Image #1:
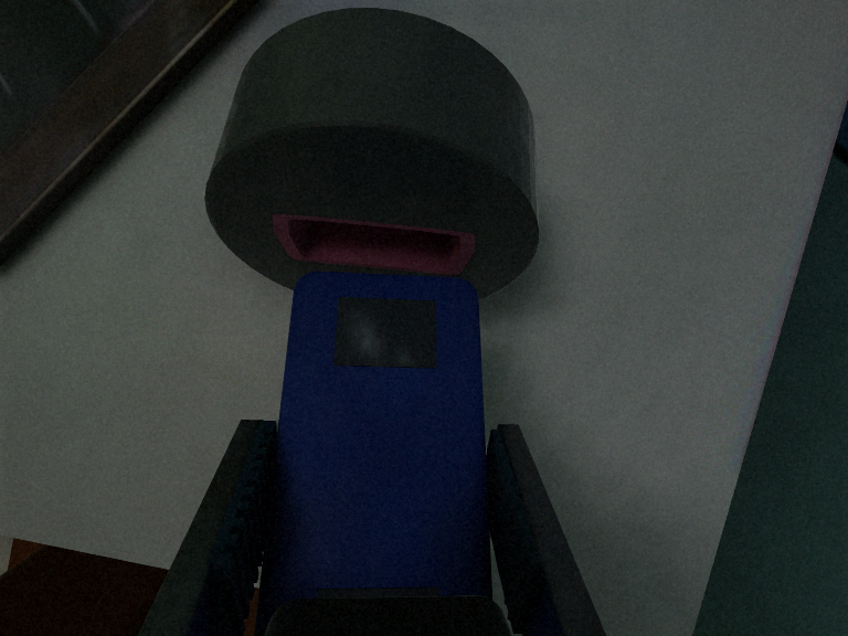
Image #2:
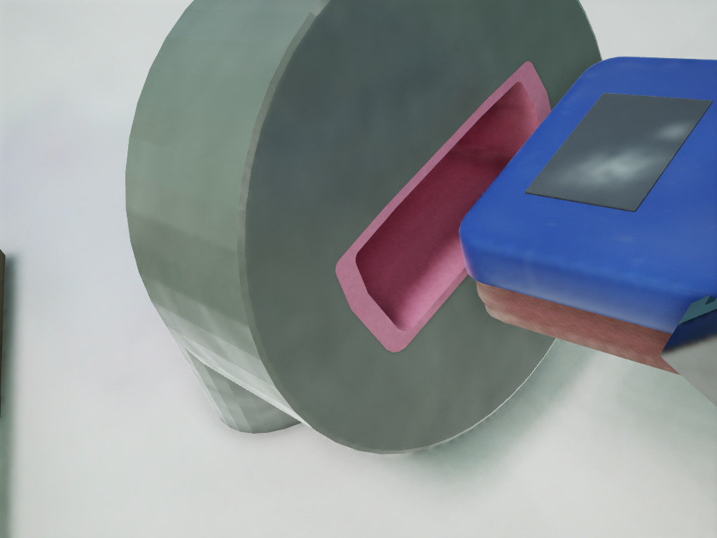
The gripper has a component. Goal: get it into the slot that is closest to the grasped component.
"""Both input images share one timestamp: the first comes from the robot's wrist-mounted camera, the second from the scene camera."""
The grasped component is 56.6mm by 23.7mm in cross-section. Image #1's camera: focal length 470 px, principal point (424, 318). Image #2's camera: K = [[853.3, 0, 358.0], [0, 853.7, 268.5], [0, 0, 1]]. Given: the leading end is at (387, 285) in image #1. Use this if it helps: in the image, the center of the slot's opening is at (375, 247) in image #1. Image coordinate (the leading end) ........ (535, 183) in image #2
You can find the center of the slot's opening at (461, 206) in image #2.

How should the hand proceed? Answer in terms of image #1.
Swing the component's tail end 4° to the left, pivoting on its leading end. Shift the component 5.5 mm to the left and 5.1 mm away from the viewer. Then slide it straight in.

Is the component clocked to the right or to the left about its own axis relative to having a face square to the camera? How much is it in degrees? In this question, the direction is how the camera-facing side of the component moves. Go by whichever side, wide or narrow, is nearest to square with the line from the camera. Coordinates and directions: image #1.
1° right
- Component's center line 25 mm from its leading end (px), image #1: (385, 360)
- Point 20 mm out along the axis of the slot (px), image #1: (368, 299)
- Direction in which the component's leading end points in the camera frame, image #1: [0.00, -0.93, 0.37]
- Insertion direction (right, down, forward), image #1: [0.07, -0.91, 0.40]
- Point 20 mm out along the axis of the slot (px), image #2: (539, 224)
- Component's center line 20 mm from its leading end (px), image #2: (630, 198)
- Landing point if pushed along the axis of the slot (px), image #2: (470, 170)
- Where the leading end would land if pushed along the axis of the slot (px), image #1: (392, 241)

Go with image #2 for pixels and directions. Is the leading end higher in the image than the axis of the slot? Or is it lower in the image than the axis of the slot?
Higher

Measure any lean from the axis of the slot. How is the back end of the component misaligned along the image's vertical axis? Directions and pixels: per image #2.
Tilted up

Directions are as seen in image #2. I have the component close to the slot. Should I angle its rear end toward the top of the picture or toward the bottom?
Bottom
